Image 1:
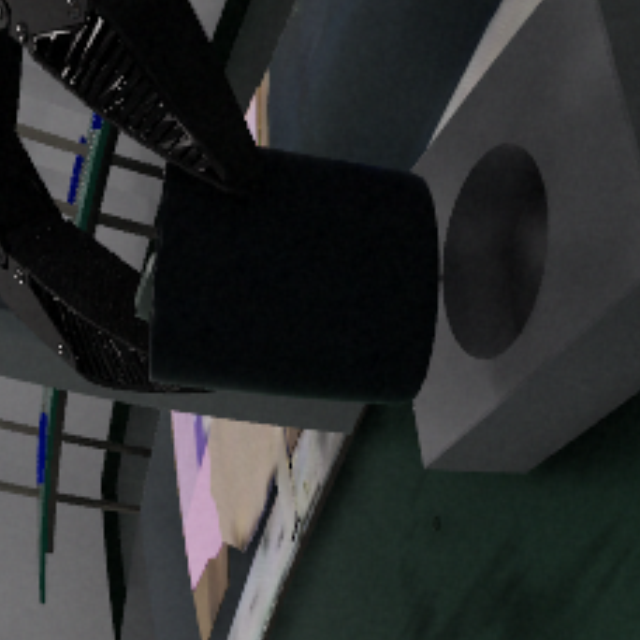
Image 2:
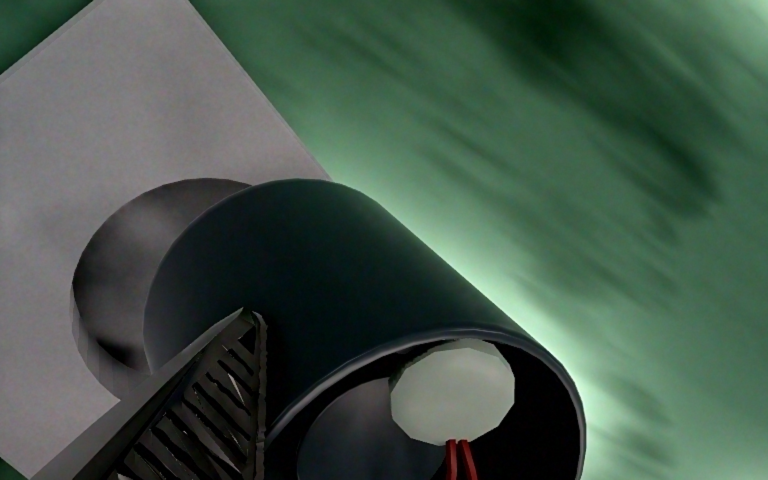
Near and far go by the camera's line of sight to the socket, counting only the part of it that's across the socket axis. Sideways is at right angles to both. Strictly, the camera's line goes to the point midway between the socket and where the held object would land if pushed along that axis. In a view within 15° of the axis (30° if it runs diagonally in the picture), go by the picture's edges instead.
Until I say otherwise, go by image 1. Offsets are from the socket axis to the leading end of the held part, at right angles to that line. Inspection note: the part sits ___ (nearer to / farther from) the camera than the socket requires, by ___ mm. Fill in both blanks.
Nearer to, 5.8 mm
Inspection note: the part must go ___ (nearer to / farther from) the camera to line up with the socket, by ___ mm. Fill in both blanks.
Farther from, 5.8 mm
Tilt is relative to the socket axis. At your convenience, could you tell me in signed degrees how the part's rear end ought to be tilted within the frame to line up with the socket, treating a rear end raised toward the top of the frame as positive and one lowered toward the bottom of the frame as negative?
+4.4°
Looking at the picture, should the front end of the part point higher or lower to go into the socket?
lower
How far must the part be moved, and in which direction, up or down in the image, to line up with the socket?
14.8 mm up
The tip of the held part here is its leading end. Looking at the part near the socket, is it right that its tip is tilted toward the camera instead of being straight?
Yes
